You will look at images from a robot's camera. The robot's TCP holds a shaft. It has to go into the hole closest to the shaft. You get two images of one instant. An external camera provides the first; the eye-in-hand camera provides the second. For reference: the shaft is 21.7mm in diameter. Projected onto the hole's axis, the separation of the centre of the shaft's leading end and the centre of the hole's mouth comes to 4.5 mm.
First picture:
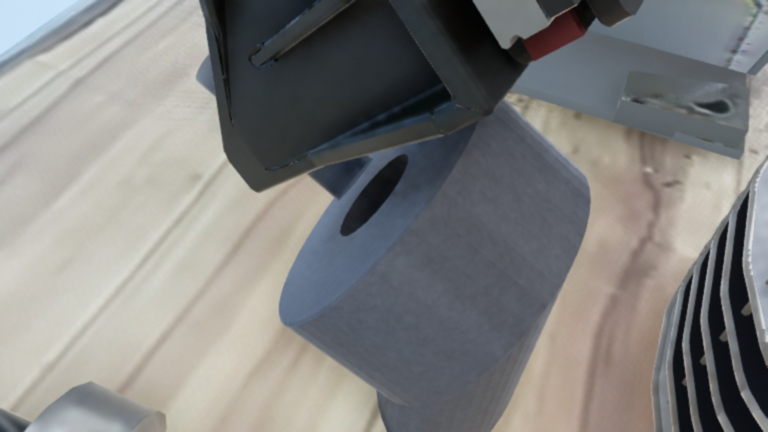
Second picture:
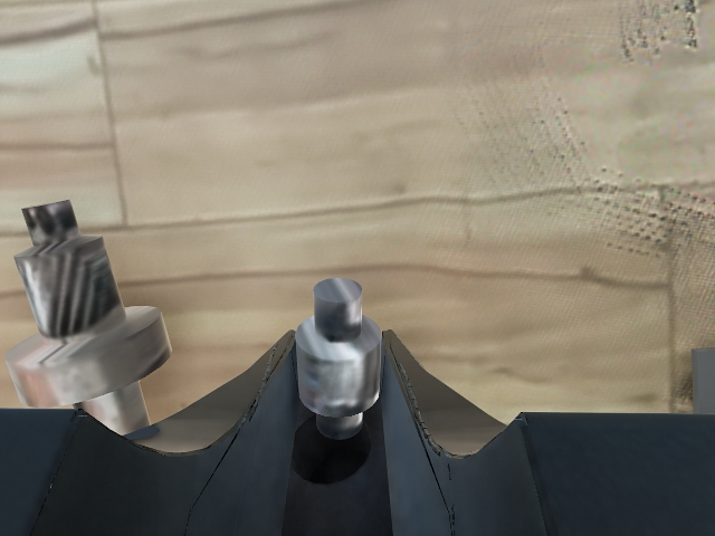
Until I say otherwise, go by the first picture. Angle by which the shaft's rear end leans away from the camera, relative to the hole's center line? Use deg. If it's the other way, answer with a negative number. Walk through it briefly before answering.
Leading end at (355, 179)
10 mm back along its center line: (322, 152)
If it were straight, that would be at (322, 152)
The difference has a component of 1.6 px away from the camera
At about 0.6 px/mm, that's 1.6 / 0.6 = 2.7 mm
Its rear end leans asin(2.7 / 10) = 16° that way, so its leading end points toward the camera
=> 16
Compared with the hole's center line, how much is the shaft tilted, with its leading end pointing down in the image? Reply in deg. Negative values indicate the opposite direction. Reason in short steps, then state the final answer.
Leading end at (355, 179)
10 mm back along its center line: (322, 152)
If it were straight, that would be at (322, 152)
The difference has a component of 0.4 px up in the image
At about 4.3 px/mm, that's 0.4 / 4.3 = 0.1 mm
Its rear end leans asin(0.1 / 10) = 1° that way, so its leading end points down in the image
=> 1
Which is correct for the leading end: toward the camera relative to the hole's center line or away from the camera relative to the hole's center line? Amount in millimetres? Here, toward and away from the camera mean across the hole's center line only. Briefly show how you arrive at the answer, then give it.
The first picture: leading end at (355, 179), hole at (373, 194)
The second picture: leading end at (339, 422), hole at (329, 444)
Let g be the gap along the axis, d the offset away from the first picture's camera, and s the offset downward in the first picture
s ≈ -0.1 mm
In the first picture it looks 5.5 mm out along the axis: 0.97 g + 0.24 d = 5.5
In the second picture it looks 4.7 mm across the axis (right is positive): 0.9 d - 0.44 s = 4.7
Solving: g = 4.4 mm, d = 5.2 mm
=> Away, 5.2 mm
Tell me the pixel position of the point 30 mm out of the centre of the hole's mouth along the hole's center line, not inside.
(268, 110)
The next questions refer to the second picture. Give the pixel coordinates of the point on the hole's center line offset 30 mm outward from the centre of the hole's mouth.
(303, 375)
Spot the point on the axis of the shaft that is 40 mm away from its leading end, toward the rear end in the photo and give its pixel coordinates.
(337, 300)
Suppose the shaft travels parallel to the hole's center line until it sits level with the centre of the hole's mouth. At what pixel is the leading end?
(342, 431)
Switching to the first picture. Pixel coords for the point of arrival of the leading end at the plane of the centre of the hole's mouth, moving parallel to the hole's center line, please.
(369, 191)
